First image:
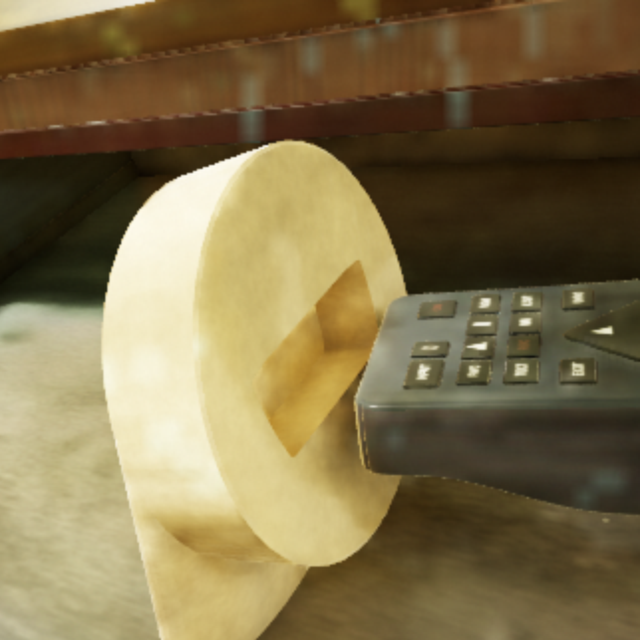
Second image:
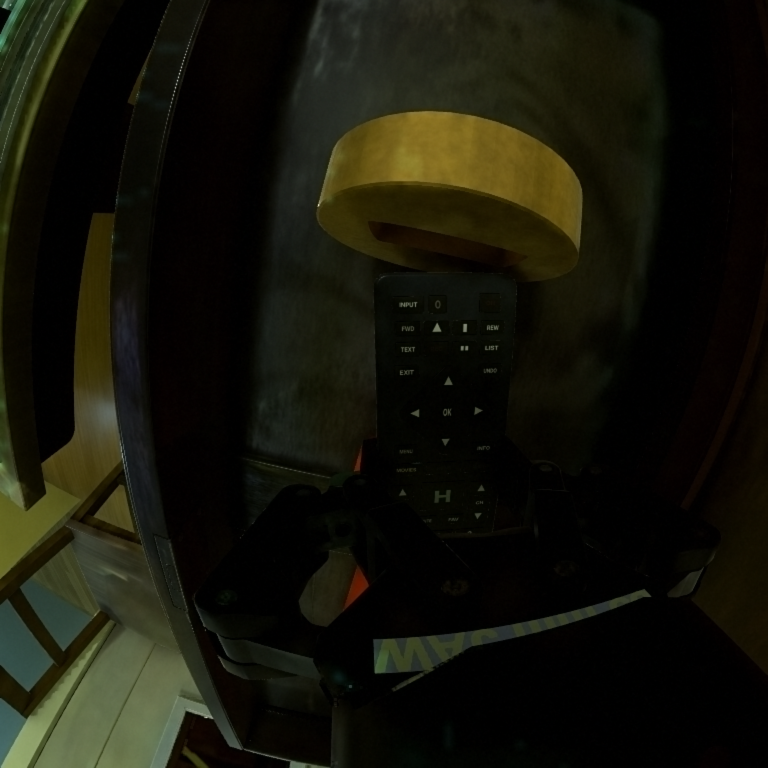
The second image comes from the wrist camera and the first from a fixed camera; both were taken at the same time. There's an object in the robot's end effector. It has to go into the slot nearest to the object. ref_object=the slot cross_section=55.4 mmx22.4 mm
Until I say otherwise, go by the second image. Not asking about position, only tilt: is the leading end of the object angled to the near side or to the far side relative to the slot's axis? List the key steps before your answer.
If it were straight, the object would be seen about 76° from end-on
It's seen about 89° from end-on
Its back end leans 89 - 76 = 13° to the far side, so its leading end points to the near side
So: Near side
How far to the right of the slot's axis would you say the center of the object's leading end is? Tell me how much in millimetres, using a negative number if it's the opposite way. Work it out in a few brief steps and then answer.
Leading end at (443, 271), slot at (445, 245)
Gap along the axis ≈ 7.5 mm
Pushed straight in, it lands at (446, 252)
Its miss has a component of 2.5 px right
Scale that way ≈ 2.73 px/mm
Offset = 2.5 / 2.73 = 0.9 mm
So: 0.9
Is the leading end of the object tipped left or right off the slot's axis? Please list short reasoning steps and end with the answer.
Leading end at (443, 271)
50 mm back along its center line: (442, 399)
If it were straight, that would be at (419, 402)
The difference has a component of 22.5 px right
At about 2.59 px/mm, that's 22.5 / 2.59 = 8.7 mm
Its back end leans asin(8.7 / 50) = 10° that way, so its leading end points left
So: Left
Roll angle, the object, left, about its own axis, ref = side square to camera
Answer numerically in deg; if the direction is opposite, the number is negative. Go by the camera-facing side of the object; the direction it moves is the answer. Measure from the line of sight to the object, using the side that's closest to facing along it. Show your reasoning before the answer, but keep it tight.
Across its leading end, its midline runs from (378, 271) to (504, 273)
Square to the camera, that would run from (379, 271) to (507, 273)
So it's rolled about 10° right
So: -10
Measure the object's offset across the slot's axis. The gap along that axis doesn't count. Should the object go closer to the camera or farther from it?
Closer
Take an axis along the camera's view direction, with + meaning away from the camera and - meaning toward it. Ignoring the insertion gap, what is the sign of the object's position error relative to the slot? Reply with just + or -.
+
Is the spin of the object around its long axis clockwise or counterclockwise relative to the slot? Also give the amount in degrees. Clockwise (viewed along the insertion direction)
2° clockwise
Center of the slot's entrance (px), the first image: (324, 356)
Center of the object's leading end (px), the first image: (373, 382)
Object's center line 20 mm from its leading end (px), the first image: (478, 379)
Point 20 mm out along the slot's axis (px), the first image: (417, 343)
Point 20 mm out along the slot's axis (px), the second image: (436, 298)
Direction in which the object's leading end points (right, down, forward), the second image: [-0.02, -0.96, -0.28]
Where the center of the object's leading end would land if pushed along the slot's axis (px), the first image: (340, 385)
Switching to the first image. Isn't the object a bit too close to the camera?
No
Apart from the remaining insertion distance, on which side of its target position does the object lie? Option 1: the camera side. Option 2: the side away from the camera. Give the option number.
2
